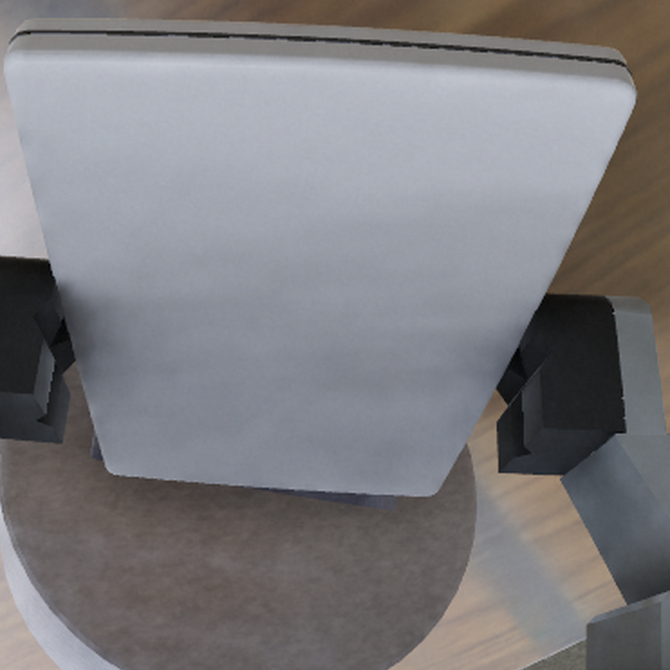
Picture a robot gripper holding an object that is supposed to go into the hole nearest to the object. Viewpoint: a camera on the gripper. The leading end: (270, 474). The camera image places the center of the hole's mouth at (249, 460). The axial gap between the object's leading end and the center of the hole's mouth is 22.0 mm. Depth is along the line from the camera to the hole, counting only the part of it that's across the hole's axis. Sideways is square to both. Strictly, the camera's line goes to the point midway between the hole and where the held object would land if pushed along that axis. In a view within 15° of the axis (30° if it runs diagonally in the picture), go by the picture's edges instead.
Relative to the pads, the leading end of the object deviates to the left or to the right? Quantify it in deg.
1 degree left

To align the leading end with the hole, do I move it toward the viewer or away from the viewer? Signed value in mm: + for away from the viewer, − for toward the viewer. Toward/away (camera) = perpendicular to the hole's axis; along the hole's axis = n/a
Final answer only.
12.2

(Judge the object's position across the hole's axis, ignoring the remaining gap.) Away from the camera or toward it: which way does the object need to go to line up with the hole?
away

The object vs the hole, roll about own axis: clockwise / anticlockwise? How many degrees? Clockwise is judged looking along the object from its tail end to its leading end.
1 degree anticlockwise

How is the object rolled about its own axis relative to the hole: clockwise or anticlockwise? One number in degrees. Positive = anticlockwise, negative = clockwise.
1

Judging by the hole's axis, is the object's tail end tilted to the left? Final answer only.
Yes

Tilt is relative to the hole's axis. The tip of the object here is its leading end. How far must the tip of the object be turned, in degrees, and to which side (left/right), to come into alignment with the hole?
9 degrees, left
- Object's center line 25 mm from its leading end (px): (283, 394)
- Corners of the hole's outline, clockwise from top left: (99, 403), (397, 458), (397, 511), (88, 458)
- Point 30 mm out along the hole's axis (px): (293, 380)
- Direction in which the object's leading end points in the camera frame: [-0.03, 0.64, 0.77]
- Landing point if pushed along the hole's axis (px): (239, 523)
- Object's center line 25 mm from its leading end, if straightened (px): (316, 398)
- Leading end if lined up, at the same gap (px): (280, 404)
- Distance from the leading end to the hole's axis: 12.9 mm
